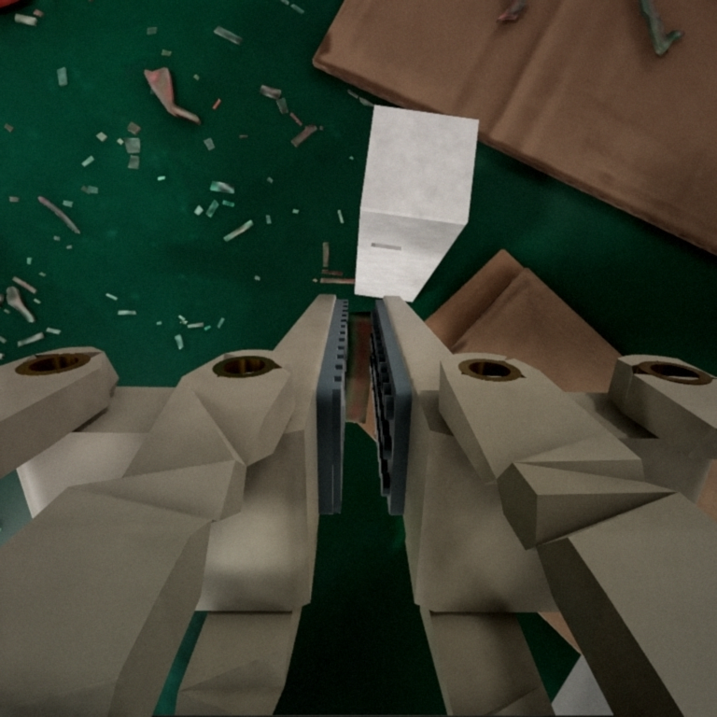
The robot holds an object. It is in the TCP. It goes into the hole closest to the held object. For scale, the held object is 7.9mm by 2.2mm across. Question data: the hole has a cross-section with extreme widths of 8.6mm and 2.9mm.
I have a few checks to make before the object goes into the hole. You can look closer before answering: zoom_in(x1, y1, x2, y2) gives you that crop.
zoom_in(280, 150, 570, 440)
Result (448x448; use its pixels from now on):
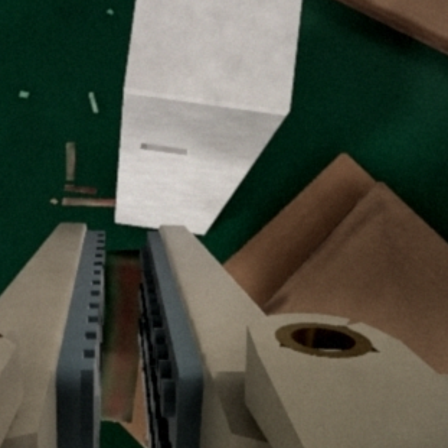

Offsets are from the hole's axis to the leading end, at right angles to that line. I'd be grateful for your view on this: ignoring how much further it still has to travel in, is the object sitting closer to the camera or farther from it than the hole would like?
closer

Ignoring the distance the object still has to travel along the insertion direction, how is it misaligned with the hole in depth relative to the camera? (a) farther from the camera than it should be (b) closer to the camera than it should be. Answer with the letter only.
b

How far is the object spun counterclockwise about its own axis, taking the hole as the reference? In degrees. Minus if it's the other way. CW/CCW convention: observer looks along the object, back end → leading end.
+3

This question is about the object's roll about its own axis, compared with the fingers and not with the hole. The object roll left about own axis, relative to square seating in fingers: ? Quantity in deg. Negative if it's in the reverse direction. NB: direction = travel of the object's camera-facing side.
+3

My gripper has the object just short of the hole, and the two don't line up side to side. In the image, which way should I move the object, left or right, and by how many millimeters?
Right, 3.7 mm

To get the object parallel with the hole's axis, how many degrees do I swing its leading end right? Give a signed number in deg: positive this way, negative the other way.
+1

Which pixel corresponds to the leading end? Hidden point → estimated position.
(130, 247)

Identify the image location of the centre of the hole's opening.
(164, 149)

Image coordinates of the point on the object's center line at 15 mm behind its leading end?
(120, 334)

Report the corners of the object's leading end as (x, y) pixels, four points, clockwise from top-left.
(107, 243), (153, 248), (153, 250), (108, 246)

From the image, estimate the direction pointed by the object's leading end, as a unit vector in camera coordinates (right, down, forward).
[0.11, -0.99, 0.10]

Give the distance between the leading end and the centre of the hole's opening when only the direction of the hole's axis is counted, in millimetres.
19.1

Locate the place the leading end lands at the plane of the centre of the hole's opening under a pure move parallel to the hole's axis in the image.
(144, 139)
